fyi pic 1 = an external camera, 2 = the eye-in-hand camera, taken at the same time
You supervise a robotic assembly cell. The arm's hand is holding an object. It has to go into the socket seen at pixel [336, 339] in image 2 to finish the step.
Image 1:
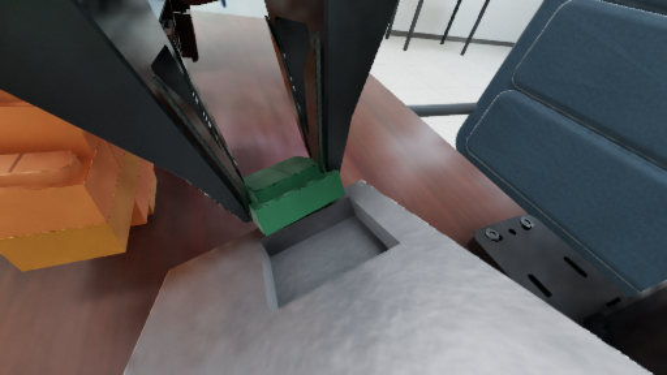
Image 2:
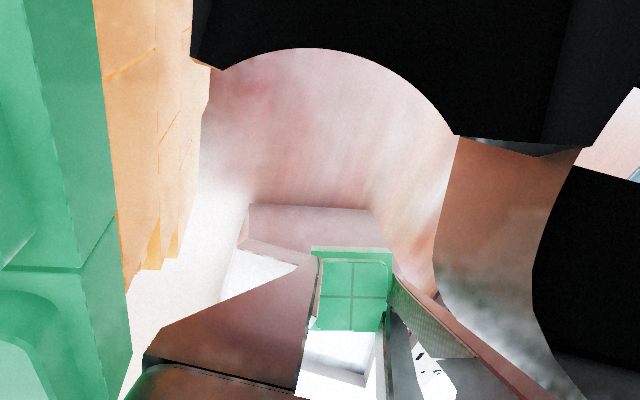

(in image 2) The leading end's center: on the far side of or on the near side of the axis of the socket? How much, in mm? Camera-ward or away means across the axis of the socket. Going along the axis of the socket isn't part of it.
Near side, 26.2 mm
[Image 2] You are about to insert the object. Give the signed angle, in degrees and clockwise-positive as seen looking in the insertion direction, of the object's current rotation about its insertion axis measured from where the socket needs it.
-13°
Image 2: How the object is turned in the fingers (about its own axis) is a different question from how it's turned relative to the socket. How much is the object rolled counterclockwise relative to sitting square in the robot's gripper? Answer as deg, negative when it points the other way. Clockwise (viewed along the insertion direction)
12
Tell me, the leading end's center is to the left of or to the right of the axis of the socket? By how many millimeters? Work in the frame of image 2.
Right, 5.6 mm
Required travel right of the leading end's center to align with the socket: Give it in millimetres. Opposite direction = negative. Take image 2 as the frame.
-5.6
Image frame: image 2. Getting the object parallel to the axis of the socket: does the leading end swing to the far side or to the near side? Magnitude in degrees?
Near side, 1°
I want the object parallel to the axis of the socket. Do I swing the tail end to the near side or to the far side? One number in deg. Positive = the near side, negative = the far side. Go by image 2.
-1
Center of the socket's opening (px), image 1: (318, 241)
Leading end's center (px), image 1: (291, 203)
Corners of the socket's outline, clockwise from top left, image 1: (259, 239), (349, 196), (400, 243), (268, 313)
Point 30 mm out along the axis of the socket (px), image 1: (278, 150)
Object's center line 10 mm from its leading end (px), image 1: (282, 180)
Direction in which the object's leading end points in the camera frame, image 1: [0.28, 0.89, 0.35]
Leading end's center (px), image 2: (347, 283)
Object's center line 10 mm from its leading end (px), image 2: (350, 292)
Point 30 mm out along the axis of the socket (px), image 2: (336, 388)
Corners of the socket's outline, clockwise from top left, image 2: (307, 290), (388, 312), (365, 388), (286, 365)
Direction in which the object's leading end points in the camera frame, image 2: [-0.01, -0.06, 1.00]
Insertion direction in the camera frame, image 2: [0.06, -0.08, 0.99]
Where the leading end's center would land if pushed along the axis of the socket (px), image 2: (347, 280)
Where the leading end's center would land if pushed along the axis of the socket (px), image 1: (295, 211)
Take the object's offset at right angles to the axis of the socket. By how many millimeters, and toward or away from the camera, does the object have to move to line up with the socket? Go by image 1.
26.6 mm toward the camera.
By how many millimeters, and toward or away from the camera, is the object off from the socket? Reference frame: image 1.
26.6 mm away from the camera.
